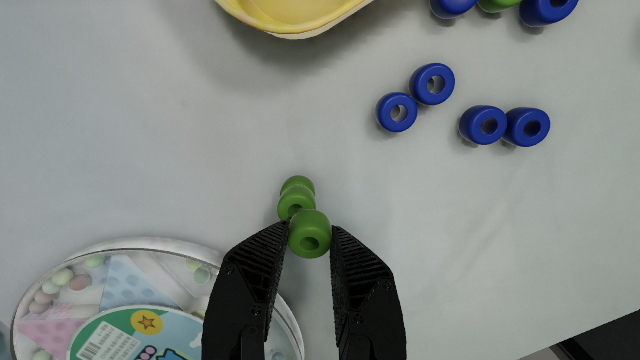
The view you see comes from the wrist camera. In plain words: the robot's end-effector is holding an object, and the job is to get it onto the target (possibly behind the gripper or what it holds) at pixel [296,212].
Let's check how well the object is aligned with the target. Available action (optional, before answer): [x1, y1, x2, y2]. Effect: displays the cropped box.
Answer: [260, 160, 370, 270]
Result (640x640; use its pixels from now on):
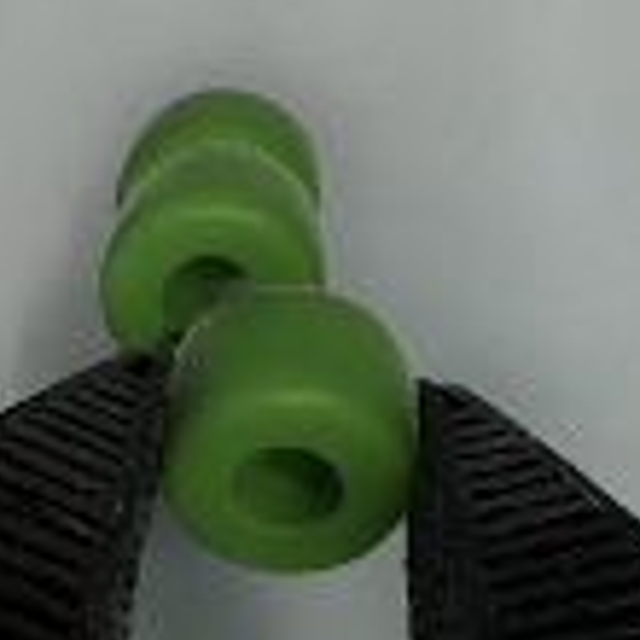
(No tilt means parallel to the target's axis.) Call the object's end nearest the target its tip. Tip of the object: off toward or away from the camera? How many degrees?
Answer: Toward, 13°
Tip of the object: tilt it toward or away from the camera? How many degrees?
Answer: Away, 13°
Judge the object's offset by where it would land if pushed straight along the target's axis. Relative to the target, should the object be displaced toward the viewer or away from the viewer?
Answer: Toward the viewer
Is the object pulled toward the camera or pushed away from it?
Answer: pushed
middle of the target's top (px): (209, 302)
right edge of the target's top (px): (317, 315)
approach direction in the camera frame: [0.00, -0.32, 0.95]
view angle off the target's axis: 26 deg
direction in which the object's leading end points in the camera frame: [0.01, -0.52, 0.85]
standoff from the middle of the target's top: 1.24 cm
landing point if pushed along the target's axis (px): (296, 323)
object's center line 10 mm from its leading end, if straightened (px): (290, 415)
